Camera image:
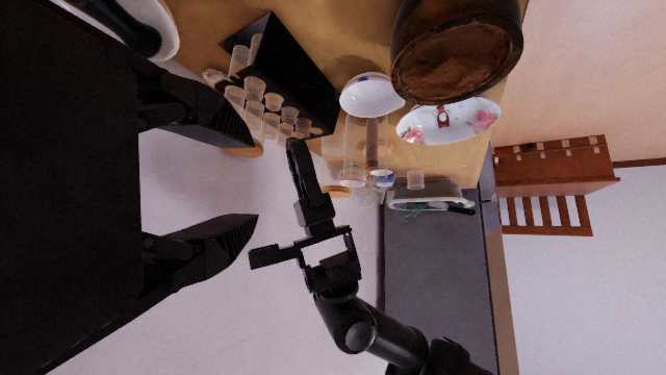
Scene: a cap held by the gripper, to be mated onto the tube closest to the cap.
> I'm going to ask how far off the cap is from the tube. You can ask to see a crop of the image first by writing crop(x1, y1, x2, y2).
crop(250, 80, 360, 190)
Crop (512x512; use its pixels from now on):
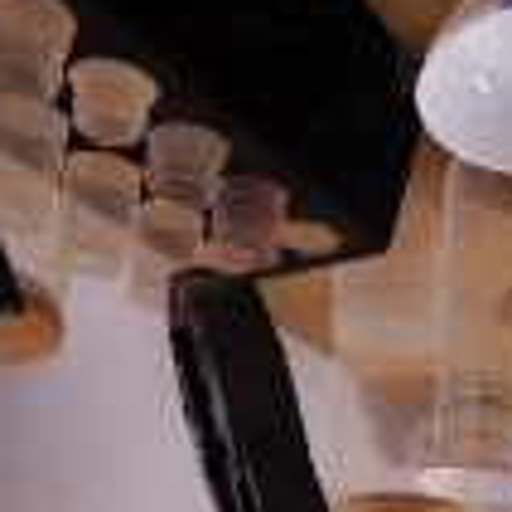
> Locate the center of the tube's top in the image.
(244, 257)
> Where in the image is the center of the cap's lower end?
(205, 283)
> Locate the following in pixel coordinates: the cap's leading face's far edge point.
(204, 298)
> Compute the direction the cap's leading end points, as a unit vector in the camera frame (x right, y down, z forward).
[0.00, -0.98, 0.20]
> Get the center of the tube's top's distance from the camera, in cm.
43.6 cm
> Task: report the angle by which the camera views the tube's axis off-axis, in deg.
64.0 deg
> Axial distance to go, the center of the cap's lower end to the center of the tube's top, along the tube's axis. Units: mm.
13.6 mm
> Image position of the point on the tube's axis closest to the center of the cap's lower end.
(241, 288)
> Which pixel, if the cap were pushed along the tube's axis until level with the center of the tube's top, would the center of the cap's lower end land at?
(208, 252)
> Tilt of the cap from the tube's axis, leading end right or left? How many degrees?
Left, 3.2 deg
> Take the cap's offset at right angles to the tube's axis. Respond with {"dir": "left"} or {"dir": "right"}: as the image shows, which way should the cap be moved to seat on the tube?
{"dir": "right"}
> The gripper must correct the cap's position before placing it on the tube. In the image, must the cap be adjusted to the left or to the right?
To the right
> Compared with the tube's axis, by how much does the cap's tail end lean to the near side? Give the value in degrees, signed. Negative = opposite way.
-1.6
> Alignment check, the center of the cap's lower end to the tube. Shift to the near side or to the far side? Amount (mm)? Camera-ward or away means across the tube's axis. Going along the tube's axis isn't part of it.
Unclear from this view: probably between 7.0 mm to the near side and 12.0 mm to the far side. A closer look or another angle would help.
